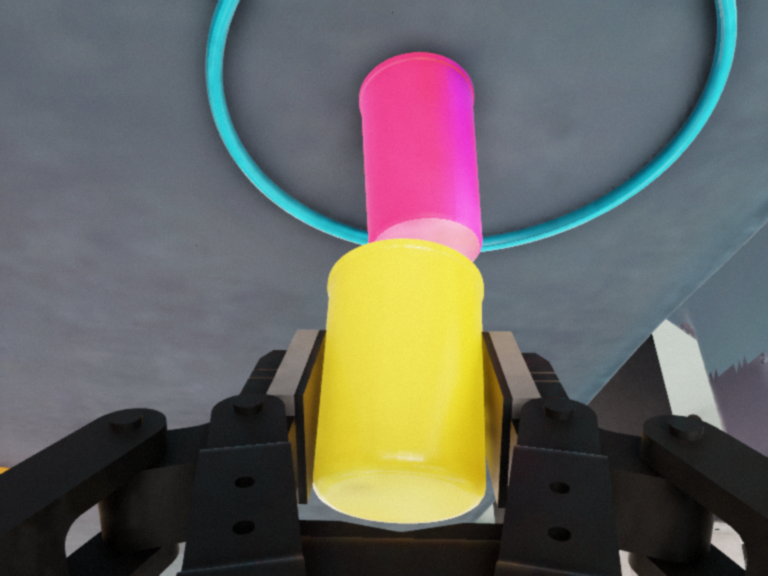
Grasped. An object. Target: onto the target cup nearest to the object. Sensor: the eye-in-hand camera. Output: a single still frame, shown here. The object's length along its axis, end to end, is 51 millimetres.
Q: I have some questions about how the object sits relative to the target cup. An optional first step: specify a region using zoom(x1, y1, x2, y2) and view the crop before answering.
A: zoom(220, 126, 670, 576)
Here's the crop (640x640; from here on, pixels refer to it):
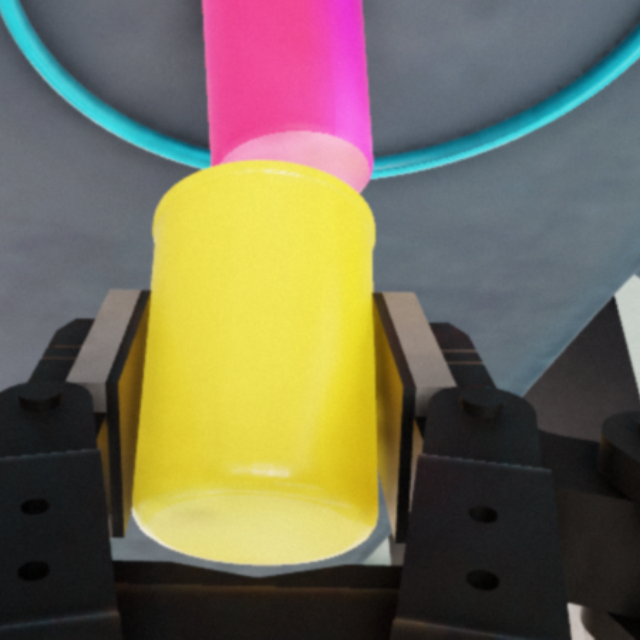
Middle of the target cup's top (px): [293, 181]
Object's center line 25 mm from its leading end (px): [259, 361]
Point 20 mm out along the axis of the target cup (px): [299, 281]
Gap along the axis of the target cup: 10.0 mm
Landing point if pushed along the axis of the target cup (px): [261, 181]
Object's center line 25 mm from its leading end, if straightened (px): [269, 367]

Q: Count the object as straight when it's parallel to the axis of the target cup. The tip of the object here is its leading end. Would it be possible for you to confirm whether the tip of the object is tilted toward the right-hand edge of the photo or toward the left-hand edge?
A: It is tilted toward the right-hand edge.

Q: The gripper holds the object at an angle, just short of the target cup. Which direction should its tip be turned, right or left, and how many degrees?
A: Left, 3.4 degrees

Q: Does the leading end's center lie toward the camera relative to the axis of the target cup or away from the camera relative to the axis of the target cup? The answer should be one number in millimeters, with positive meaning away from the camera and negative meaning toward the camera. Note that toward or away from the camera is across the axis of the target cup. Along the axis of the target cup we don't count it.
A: -0.4

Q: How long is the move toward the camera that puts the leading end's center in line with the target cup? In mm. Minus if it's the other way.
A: -0.4

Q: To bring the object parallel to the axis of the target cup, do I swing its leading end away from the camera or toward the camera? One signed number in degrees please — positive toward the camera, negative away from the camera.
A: 4.7

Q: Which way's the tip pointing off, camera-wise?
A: Away from the camera.

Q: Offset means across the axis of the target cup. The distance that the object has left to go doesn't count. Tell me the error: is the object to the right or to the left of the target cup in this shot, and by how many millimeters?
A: To the left, 5.5 millimeters

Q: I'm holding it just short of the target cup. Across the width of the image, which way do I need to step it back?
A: To the right.
